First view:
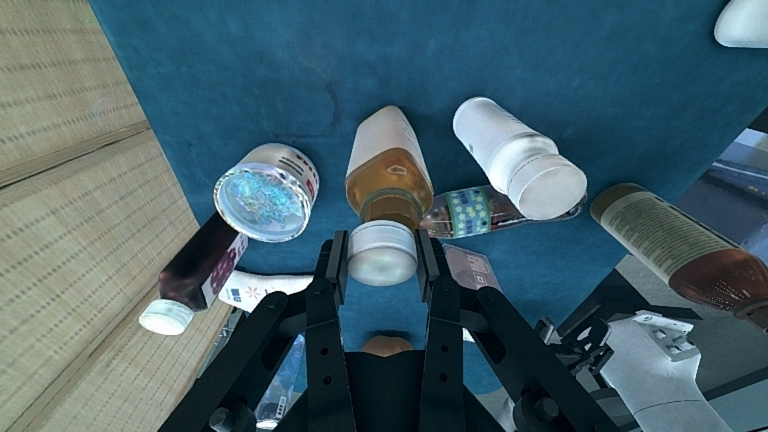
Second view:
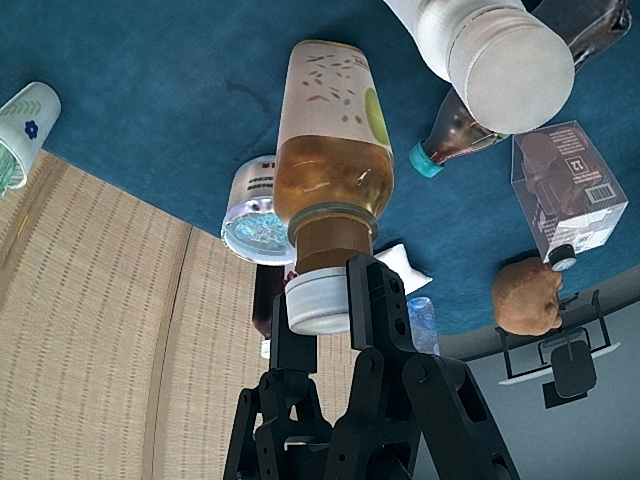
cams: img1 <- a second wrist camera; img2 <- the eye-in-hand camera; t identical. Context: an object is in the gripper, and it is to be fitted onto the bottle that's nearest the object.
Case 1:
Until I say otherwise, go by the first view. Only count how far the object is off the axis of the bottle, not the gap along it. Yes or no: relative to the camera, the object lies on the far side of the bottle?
Yes

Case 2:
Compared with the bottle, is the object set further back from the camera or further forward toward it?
Further back

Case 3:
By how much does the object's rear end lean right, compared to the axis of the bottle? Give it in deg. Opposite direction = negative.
0

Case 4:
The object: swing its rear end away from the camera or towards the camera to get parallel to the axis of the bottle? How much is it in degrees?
7 degrees towards

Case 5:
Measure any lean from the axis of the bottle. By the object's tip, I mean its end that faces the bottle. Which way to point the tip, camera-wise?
Away from the camera.

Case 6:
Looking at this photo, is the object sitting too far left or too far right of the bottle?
It's sitting too far left.

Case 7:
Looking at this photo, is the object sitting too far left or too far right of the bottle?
It's sitting too far left.
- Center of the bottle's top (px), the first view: (392, 233)
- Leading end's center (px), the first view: (381, 242)
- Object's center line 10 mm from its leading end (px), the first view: (382, 256)
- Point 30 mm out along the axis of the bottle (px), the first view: (394, 271)
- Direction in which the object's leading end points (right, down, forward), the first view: [-0.02, -0.71, 0.71]
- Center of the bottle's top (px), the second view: (334, 268)
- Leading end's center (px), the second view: (330, 285)
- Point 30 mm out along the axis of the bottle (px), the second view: (336, 335)
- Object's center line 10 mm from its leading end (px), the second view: (333, 306)
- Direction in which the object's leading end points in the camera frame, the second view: [-0.11, -0.88, 0.47]
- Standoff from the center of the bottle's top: 4.6 mm
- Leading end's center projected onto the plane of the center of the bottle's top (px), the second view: (330, 276)
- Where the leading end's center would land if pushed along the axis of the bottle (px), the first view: (381, 237)
